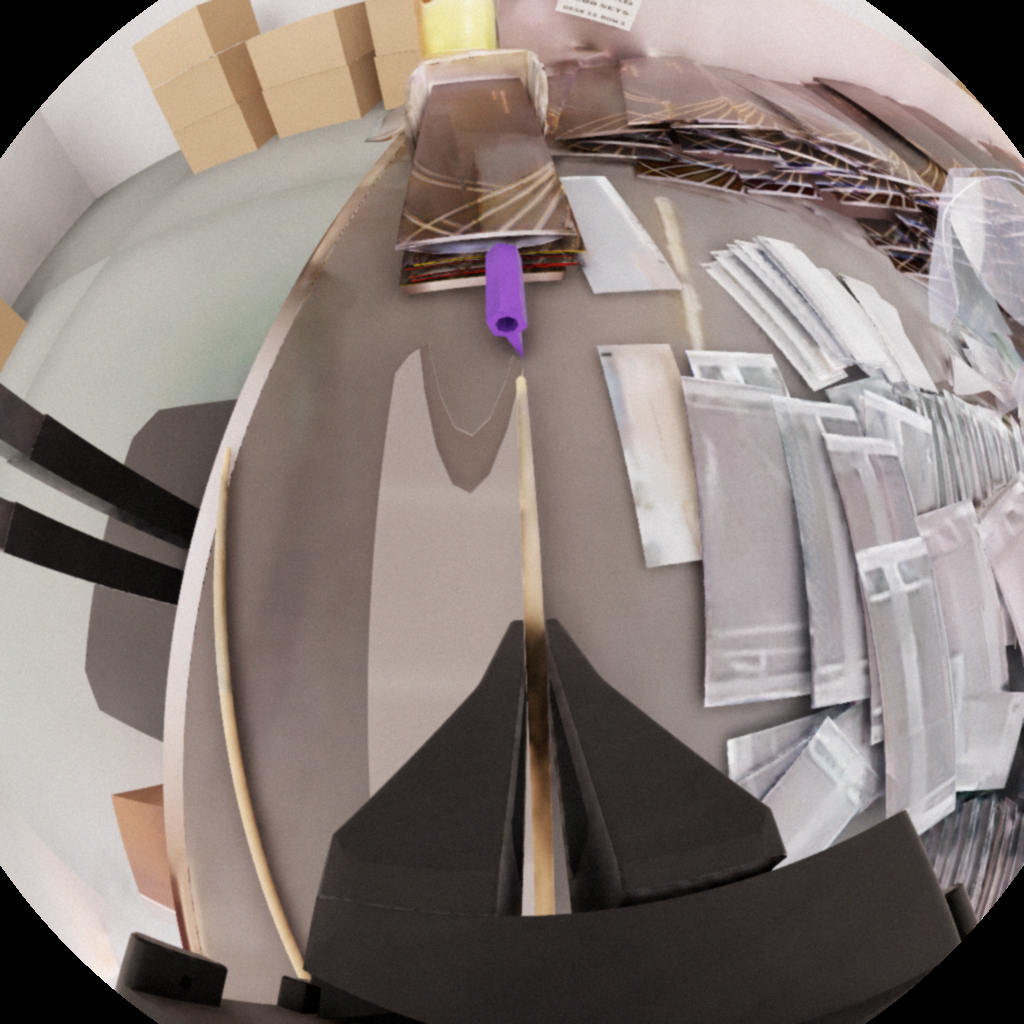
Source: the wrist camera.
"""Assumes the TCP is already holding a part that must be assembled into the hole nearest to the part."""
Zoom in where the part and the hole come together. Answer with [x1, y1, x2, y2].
[370, 290, 570, 490]
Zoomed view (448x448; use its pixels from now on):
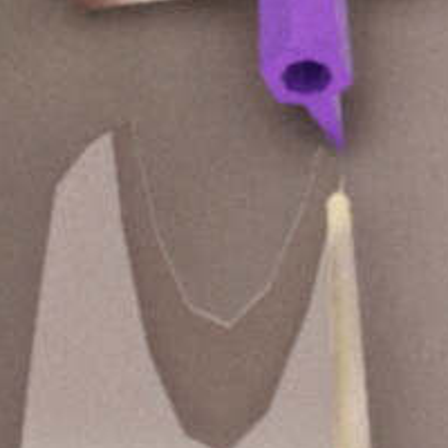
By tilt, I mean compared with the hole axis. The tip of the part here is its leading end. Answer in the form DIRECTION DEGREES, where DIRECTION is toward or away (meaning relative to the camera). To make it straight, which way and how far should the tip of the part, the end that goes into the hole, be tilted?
toward 5
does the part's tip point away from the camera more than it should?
yes
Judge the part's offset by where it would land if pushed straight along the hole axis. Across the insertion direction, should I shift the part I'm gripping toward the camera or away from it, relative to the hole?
I should shift it toward the camera.
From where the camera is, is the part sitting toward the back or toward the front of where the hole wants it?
back
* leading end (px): x=338, y=196
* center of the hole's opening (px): x=306, y=77
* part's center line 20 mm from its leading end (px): x=344, y=300
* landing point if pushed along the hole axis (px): x=330, y=82
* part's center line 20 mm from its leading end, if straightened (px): x=345, y=307
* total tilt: 5°
